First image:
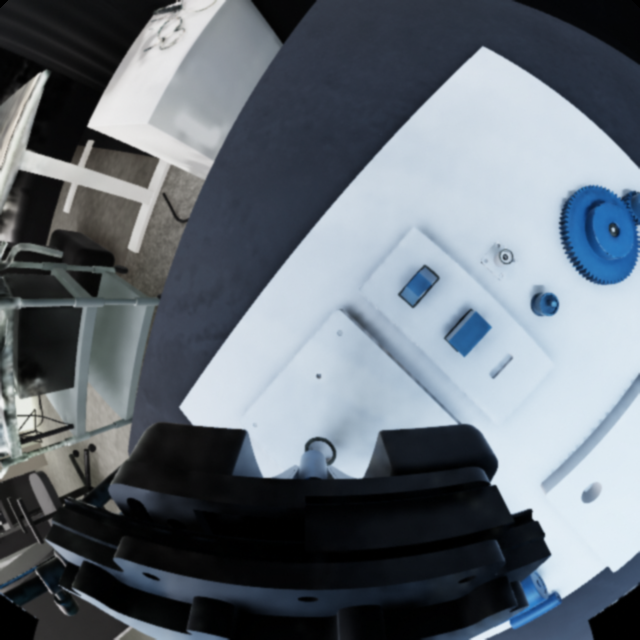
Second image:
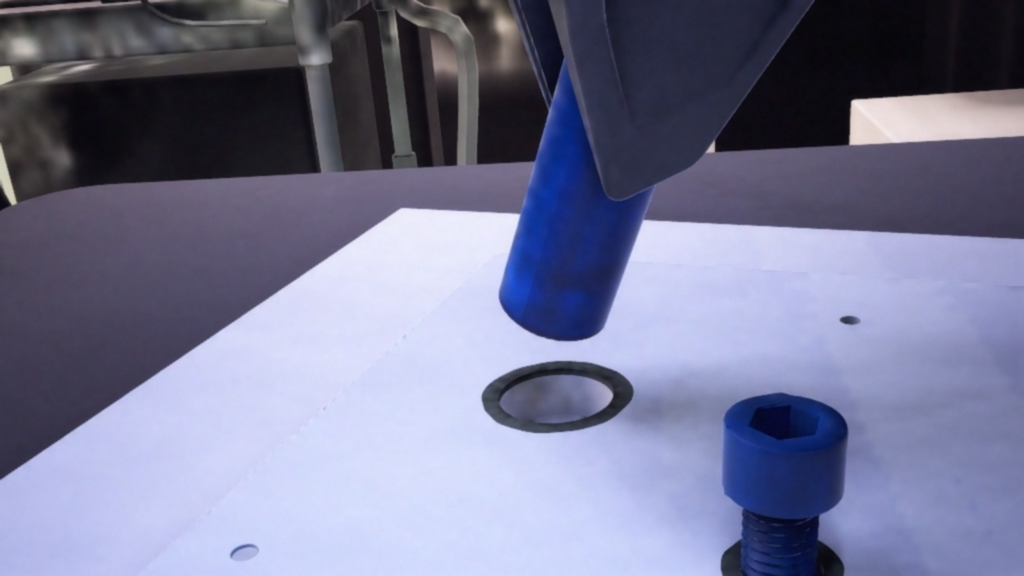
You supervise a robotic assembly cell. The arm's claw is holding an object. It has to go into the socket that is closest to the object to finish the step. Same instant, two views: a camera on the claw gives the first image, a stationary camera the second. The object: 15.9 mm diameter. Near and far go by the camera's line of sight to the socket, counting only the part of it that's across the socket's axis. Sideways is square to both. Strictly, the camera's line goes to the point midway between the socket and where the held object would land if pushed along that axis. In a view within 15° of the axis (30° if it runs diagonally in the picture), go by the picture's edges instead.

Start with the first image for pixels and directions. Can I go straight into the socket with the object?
No. Swing the object's tail end 10° left and 21° away from the camera, pivoting on its leading end. Then push it straight in.
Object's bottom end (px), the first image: [313, 461]
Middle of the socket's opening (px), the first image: [320, 452]
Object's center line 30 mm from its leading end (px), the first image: [313, 478]
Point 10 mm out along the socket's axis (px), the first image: [315, 459]
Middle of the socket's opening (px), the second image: [555, 394]
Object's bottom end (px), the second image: [552, 306]
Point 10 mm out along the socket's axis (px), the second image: [551, 333]
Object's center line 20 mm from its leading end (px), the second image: [589, 190]
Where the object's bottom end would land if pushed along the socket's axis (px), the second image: [558, 394]
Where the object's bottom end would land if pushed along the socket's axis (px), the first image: [320, 451]
